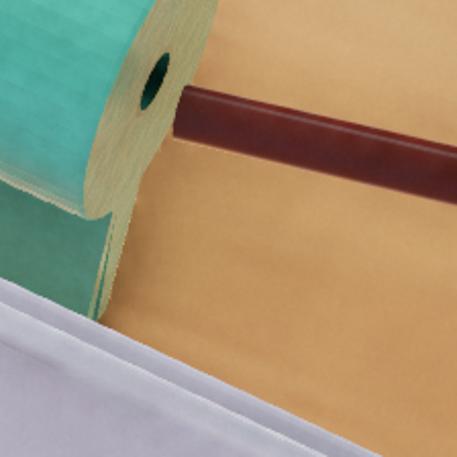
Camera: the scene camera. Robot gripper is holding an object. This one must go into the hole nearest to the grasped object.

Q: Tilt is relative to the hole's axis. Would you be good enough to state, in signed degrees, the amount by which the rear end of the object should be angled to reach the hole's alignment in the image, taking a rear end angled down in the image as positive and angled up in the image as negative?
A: +11°
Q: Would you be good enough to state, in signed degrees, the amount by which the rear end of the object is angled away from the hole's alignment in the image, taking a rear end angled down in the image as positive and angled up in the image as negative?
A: -11°
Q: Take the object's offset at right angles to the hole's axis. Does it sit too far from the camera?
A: No.
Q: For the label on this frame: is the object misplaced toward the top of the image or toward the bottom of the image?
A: Bottom
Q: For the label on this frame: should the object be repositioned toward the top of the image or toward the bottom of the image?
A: Top
